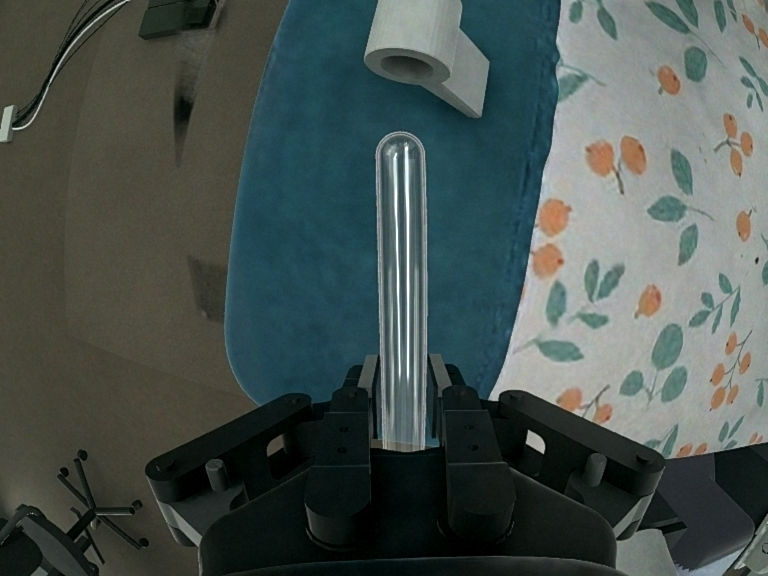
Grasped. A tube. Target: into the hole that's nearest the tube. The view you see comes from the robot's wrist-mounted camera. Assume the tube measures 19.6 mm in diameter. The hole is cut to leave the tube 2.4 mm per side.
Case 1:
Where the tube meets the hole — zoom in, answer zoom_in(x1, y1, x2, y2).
zoom_in(230, 0, 550, 320)
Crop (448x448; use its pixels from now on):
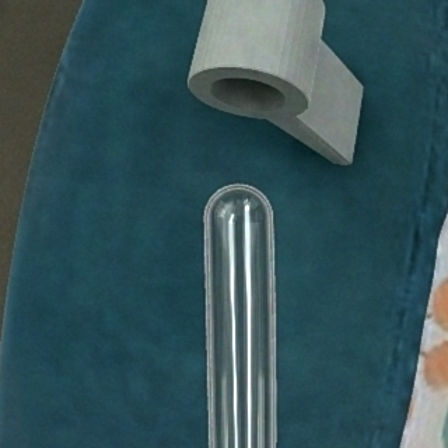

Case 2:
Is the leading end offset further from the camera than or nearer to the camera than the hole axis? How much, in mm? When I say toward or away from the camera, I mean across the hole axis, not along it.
nearer, 7.7 mm

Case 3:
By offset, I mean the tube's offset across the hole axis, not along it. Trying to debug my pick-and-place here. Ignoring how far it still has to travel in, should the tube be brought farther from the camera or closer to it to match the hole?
Farther

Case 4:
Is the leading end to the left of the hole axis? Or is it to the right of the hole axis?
right

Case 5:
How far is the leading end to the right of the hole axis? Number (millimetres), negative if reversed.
2.3

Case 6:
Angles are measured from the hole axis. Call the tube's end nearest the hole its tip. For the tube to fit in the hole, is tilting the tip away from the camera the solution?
No

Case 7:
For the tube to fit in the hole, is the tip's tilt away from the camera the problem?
Yes

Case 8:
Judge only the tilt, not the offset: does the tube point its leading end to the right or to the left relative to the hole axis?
left

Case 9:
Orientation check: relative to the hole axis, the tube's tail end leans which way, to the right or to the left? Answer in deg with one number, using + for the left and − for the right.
-12.0

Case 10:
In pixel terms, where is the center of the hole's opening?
(247, 95)

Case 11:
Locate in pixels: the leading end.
(237, 185)

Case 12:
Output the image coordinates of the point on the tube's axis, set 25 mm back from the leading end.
(239, 269)

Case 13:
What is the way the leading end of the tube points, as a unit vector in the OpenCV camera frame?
[-0.02, -0.99, -0.17]

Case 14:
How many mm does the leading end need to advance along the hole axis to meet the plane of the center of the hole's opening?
32.8 mm

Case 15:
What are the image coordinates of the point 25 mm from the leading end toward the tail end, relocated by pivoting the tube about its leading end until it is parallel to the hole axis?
(221, 268)
